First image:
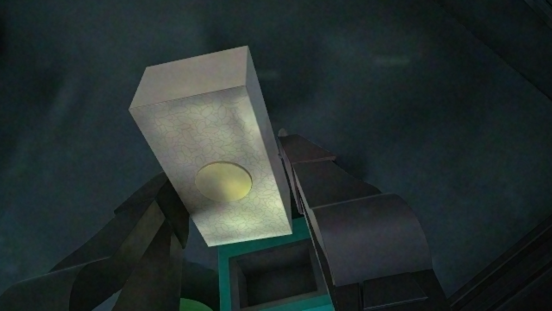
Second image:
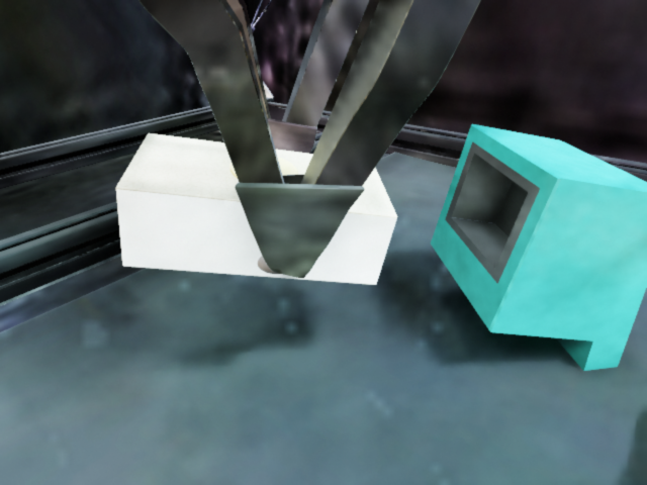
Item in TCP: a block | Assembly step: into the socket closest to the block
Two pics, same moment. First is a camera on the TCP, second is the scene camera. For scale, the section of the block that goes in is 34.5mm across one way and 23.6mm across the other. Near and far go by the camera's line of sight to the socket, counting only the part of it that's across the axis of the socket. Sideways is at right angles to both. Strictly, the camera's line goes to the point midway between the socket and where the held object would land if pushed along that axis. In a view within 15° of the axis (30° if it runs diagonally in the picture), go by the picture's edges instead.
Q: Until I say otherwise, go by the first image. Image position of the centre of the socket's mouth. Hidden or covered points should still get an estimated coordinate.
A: (275, 274)
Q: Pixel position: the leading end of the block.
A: (250, 217)
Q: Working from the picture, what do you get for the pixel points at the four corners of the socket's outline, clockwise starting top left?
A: (236, 260), (307, 243), (317, 290), (240, 308)
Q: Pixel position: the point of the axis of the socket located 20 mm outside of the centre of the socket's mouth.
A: (265, 252)
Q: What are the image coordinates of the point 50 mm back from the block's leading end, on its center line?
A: (212, 125)
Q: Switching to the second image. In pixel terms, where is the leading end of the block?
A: (374, 219)
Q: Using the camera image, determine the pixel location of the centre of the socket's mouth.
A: (484, 206)
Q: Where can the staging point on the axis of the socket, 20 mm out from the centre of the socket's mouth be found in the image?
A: (425, 198)
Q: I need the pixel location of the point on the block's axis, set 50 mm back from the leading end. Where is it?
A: (207, 202)
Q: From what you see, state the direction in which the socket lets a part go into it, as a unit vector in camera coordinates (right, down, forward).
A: [0.97, 0.12, 0.20]
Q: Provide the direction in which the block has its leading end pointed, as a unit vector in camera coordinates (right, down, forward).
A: [0.98, 0.09, 0.18]
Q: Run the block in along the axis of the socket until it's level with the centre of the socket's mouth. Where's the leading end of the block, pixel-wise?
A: (476, 233)
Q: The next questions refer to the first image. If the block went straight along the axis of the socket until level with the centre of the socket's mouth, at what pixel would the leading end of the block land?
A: (268, 259)
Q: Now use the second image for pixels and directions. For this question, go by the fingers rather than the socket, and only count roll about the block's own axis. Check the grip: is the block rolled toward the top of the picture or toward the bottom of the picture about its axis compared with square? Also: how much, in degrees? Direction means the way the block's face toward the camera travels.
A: down, 5.0°
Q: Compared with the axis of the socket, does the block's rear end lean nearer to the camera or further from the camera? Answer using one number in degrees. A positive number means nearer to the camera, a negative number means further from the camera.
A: -0.6
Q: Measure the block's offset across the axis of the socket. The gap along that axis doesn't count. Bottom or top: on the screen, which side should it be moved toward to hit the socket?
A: top
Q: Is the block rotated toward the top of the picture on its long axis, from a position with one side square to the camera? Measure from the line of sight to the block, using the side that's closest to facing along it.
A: no
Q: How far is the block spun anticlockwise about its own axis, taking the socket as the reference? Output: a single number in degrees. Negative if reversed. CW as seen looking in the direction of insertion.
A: -6.2
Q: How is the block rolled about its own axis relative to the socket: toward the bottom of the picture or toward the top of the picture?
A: down
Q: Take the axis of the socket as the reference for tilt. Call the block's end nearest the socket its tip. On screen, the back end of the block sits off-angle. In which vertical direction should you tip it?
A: Up
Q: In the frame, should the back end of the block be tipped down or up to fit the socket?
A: up
